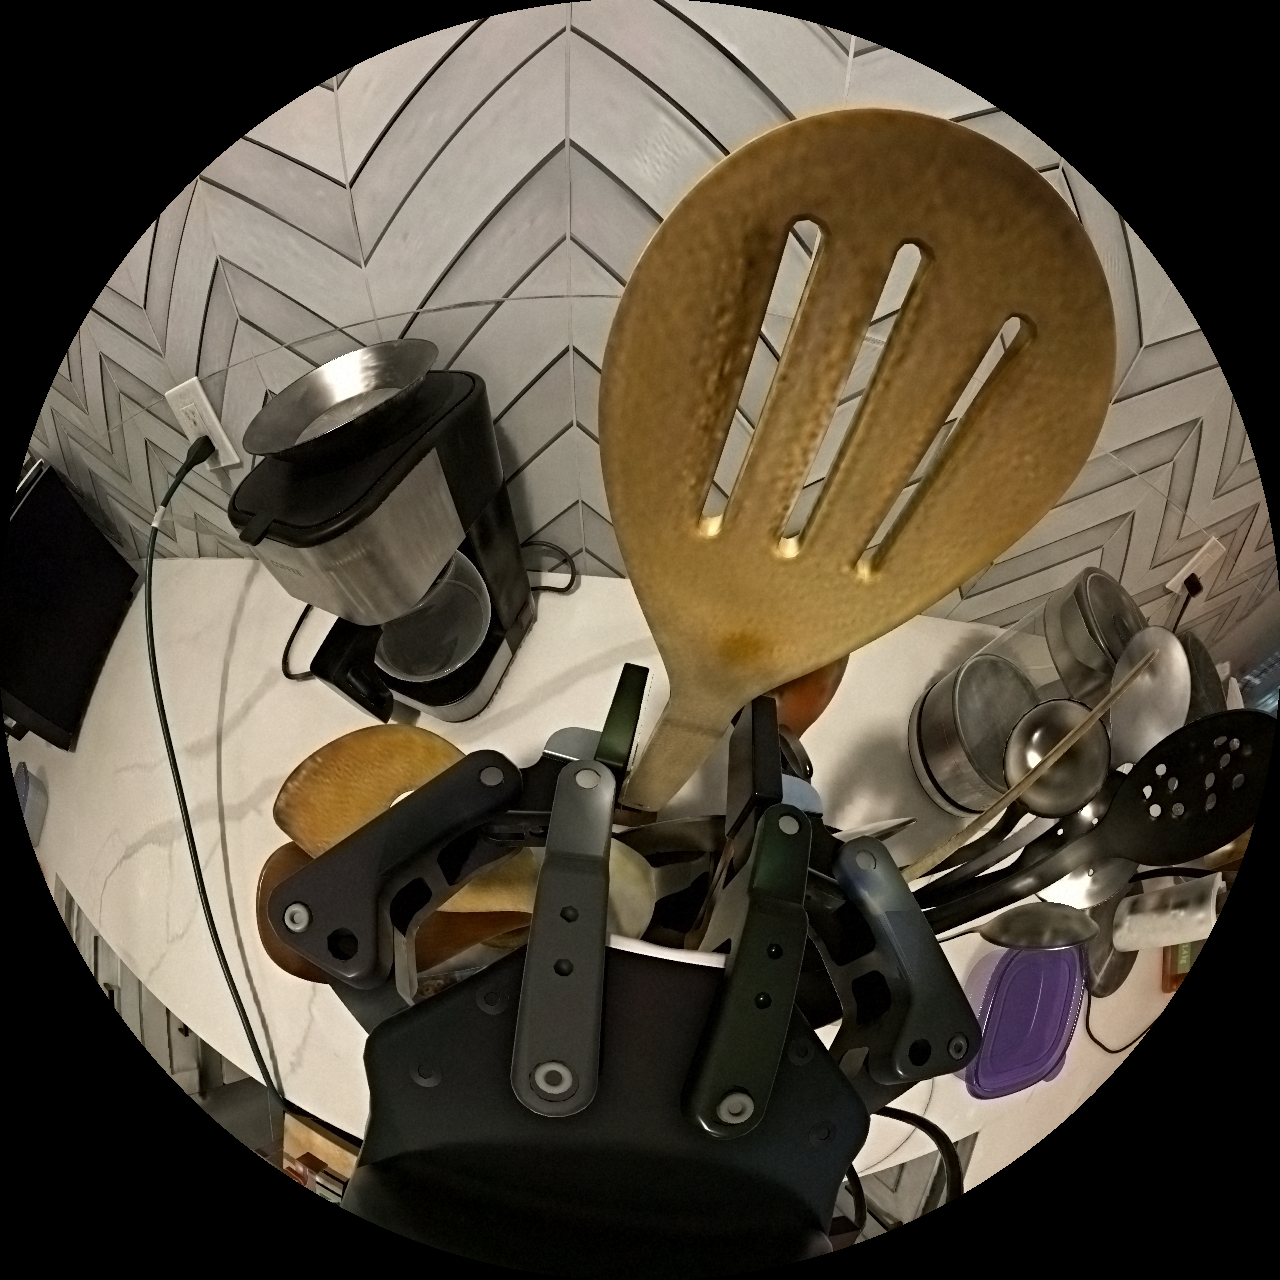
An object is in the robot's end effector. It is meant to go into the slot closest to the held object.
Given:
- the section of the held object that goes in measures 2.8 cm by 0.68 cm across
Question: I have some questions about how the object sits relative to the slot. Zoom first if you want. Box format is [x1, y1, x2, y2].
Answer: [570, 750, 690, 870]
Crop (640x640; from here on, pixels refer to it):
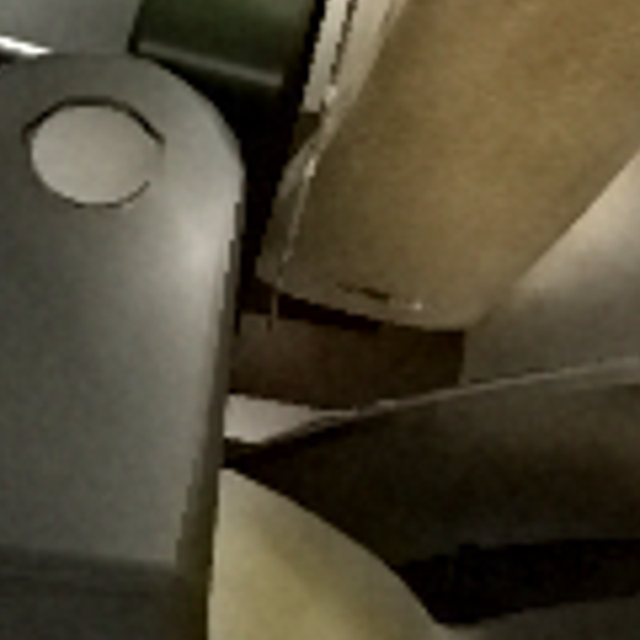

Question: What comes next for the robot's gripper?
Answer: Tilt the object's rear end 3.4 deg to the left, pivoting on its bottom. Roll it 4.7 deg anticlockwise, as seen from its rear end. Move the object 10.7 mm to the left and 6.6 mm toward the top of the picture. Then push it straight in.

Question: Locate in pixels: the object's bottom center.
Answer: (356, 291)

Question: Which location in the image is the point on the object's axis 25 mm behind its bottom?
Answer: (377, 256)

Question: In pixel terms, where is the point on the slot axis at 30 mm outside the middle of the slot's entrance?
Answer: (268, 235)

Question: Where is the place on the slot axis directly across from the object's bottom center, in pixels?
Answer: (268, 237)

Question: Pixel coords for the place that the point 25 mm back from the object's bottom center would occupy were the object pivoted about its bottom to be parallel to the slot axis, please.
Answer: (364, 254)

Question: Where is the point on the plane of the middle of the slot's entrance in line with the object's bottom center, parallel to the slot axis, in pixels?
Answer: (349, 326)

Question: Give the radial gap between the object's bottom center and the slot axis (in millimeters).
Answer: 12.6
